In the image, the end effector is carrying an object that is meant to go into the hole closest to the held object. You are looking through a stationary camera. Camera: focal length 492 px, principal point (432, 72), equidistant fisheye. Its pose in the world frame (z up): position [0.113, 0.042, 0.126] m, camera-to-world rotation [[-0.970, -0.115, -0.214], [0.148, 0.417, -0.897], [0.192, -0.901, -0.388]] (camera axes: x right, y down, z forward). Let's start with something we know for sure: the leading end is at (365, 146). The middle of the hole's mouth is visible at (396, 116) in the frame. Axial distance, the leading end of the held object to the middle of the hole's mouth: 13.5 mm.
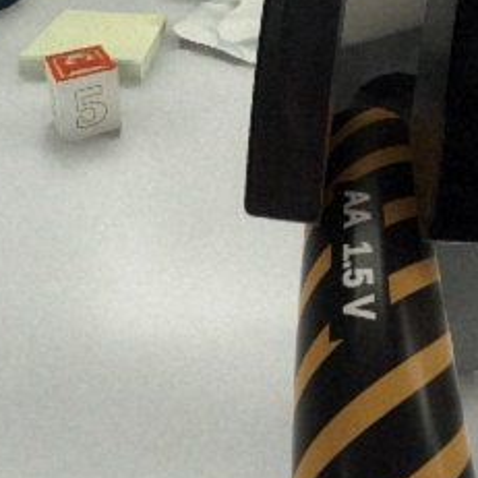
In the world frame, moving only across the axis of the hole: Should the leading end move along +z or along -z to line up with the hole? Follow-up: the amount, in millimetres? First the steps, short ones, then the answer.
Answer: Move right ≈ 5.1 mm, along [-0.97, 0.00, 0.24]
Move to the far side ≈ 3.6 mm, along [-0.24, 0.00, -0.97]
z: 5.1 × 0.24 + 3.6 × -0.97 = -2.3 mm
So: 2.3 mm -z
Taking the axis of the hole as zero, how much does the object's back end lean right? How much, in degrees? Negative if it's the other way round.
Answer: -2
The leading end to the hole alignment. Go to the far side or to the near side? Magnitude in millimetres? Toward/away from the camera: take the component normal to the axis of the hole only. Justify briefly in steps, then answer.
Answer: Leading end at (365, 146), hole at (396, 116)
Gap along the axis ≈ 13.5 mm
Pushed straight in, it lands at (363, 101)
Its miss has a component of 19.2 px to the near side
Scale that way ≈ 5.32 px/mm
Offset = 19.2 / 5.32 = 3.6 mm
So: 3.6 mm to the far side
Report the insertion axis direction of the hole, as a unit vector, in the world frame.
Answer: [0.00, -1.00, 0.00]
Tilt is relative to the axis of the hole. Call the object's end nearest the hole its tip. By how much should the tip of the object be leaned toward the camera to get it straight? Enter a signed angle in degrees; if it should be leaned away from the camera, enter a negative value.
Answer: -4°
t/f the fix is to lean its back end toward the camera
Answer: true
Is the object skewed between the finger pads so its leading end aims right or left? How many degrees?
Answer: 2° left
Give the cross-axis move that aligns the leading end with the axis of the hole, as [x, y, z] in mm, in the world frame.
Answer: [-5.8, 0.0, -2.3]
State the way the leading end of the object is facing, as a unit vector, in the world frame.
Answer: [-0.01, -1.00, 0.08]
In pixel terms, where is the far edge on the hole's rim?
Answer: (399, 156)
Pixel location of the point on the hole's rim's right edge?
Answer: (444, 111)
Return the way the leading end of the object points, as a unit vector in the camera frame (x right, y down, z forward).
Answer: [-0.12, -0.48, 0.87]
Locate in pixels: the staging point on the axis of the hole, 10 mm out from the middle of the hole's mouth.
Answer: (401, 150)
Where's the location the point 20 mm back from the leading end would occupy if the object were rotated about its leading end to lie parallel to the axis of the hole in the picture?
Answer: (372, 249)
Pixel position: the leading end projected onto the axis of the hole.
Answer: (404, 163)
